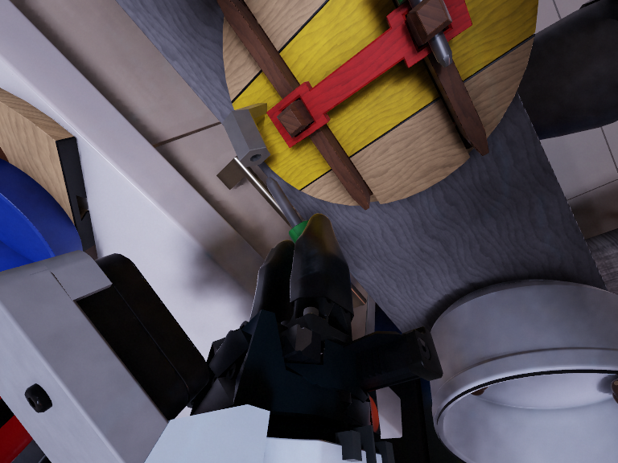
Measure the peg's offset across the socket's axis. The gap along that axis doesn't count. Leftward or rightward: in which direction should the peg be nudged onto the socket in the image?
Leftward
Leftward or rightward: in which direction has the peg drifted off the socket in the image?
Rightward
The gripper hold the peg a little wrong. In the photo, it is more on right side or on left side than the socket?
Right side
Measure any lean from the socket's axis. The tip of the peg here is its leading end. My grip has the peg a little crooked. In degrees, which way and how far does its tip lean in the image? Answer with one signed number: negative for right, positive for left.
6.8°
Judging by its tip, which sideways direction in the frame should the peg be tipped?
Right
